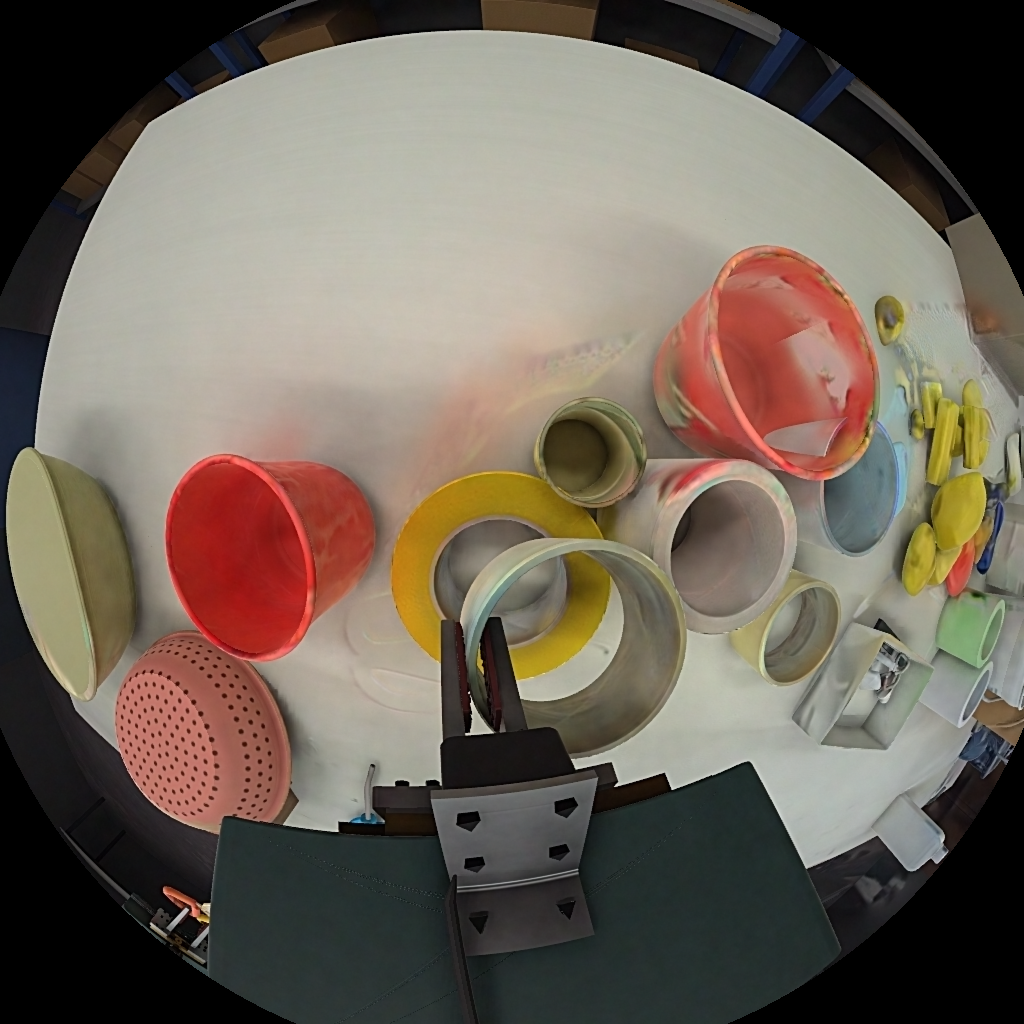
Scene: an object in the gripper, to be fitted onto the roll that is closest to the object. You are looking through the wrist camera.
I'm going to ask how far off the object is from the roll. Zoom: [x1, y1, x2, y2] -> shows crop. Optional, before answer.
[240, 220, 790, 770]
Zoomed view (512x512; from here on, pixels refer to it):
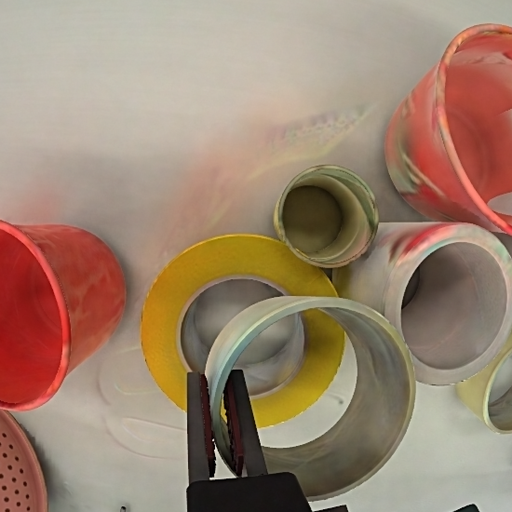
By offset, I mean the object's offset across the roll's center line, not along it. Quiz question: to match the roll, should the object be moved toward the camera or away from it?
Toward it
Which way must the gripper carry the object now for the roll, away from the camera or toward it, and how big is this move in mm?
Toward the camera, 11 mm.
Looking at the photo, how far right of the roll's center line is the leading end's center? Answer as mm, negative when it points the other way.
+26
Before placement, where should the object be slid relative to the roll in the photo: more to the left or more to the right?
It should be slid more to the left.
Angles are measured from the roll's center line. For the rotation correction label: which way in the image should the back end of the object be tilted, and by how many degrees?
Left, 11.0°
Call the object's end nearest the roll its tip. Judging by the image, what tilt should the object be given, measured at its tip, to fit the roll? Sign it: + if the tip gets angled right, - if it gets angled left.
11.0°
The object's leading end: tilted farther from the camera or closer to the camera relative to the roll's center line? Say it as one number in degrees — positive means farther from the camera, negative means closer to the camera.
+10.2
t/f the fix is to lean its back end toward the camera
false
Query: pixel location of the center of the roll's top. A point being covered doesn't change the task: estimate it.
[241, 340]
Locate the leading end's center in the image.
[288, 379]
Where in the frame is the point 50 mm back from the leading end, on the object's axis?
[320, 406]
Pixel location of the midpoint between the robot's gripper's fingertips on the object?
[215, 385]
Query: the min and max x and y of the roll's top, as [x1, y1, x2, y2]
[140, 234, 346, 430]
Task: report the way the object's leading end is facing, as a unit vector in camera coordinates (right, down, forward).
[-0.17, 0.06, 0.98]
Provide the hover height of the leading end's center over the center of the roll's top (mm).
38 mm
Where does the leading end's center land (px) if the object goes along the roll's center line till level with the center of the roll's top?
[283, 354]
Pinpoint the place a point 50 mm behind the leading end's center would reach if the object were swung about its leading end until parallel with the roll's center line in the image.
[298, 427]
